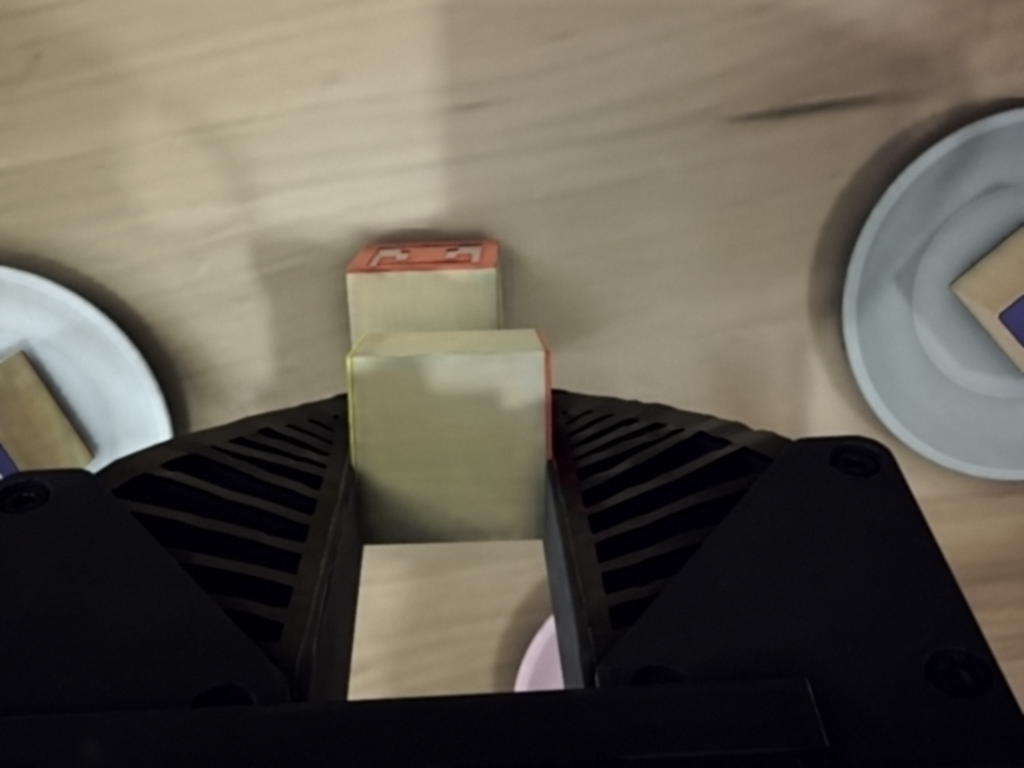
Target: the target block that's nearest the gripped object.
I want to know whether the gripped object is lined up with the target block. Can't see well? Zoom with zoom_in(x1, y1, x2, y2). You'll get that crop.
zoom_in(230, 180, 620, 570)
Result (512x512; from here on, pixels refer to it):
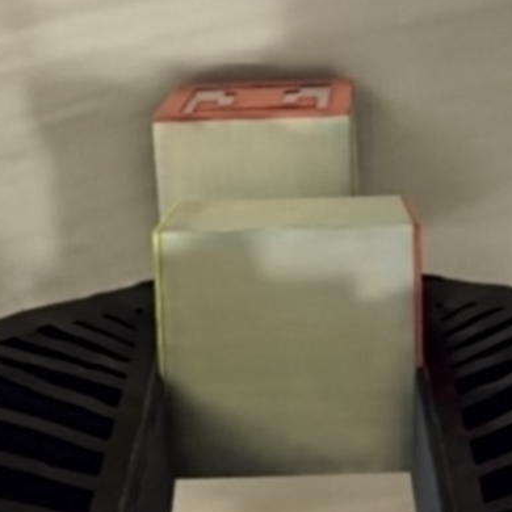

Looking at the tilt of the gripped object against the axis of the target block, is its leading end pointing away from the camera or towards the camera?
away

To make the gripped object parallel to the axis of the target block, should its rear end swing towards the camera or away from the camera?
away

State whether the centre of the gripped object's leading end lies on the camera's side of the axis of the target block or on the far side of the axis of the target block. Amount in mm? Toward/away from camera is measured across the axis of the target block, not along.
far side, 3 mm

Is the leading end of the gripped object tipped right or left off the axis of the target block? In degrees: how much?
left, 1°

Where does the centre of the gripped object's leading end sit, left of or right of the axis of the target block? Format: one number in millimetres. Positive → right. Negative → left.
9
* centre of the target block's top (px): (256, 213)
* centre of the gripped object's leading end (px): (294, 307)
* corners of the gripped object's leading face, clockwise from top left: (175, 201), (406, 195), (410, 410), (185, 417)
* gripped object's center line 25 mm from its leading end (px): (291, 346)
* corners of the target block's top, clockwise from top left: (150, 116), (350, 109), (358, 307), (166, 314)
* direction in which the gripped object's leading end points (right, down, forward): [-0.03, -0.16, 0.99]

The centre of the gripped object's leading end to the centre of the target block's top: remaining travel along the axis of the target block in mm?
Unclear when looking along the axis: roughly 13 to 37 mm. A side view would settle it.
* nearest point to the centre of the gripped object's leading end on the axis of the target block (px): (237, 268)
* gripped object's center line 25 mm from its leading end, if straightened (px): (281, 371)
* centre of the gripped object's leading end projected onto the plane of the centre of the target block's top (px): (306, 248)
